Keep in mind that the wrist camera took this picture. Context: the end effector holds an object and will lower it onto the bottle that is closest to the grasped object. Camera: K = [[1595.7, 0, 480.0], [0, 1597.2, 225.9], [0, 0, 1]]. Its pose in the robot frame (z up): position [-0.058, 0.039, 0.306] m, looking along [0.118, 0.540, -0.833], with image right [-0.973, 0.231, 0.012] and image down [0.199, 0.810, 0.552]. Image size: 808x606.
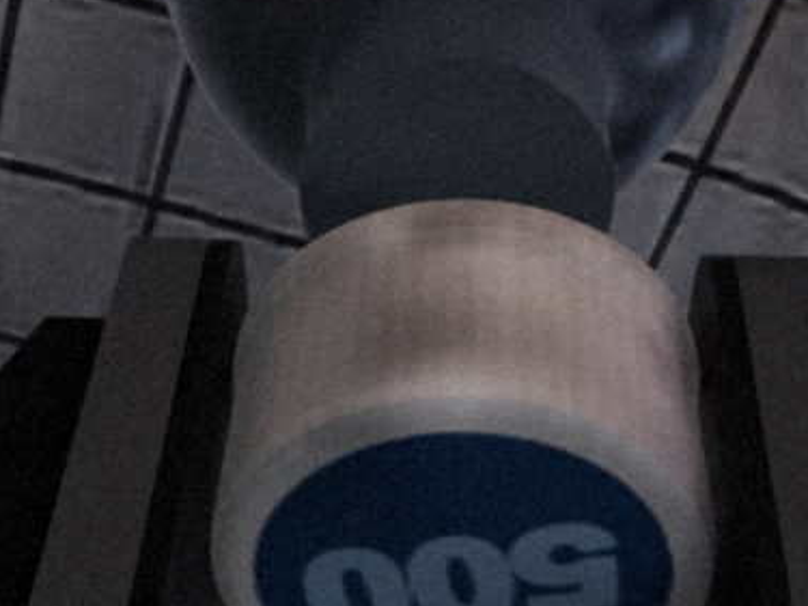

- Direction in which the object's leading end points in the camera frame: [0.00, -0.61, 0.79]
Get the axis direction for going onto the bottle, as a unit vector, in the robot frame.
[0.00, 0.00, -1.00]
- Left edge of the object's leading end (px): (235, 380)
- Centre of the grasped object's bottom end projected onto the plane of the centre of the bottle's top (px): (464, 201)
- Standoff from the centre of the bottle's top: 22.6 mm
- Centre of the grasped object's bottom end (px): (466, 381)
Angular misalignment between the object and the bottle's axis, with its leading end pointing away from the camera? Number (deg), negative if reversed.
-4.3
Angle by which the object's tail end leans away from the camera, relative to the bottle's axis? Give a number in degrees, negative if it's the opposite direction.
+4.3
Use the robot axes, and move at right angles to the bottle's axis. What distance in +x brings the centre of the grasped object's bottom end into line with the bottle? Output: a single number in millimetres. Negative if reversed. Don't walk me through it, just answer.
+0.5
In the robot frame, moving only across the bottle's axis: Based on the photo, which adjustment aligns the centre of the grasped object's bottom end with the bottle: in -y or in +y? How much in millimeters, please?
-y, 0.4 mm
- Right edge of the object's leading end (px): (696, 382)
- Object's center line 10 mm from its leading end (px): (464, 491)
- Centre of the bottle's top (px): (457, 198)
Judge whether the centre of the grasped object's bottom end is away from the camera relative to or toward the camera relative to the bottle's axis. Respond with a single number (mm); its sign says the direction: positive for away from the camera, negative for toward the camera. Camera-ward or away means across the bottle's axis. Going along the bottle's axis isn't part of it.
+0.2
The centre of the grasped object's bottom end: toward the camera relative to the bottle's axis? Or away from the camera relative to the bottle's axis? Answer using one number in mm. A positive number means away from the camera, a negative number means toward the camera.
+0.2
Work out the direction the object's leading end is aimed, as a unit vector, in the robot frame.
[-0.03, -0.07, -1.00]
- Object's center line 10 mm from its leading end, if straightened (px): (466, 483)
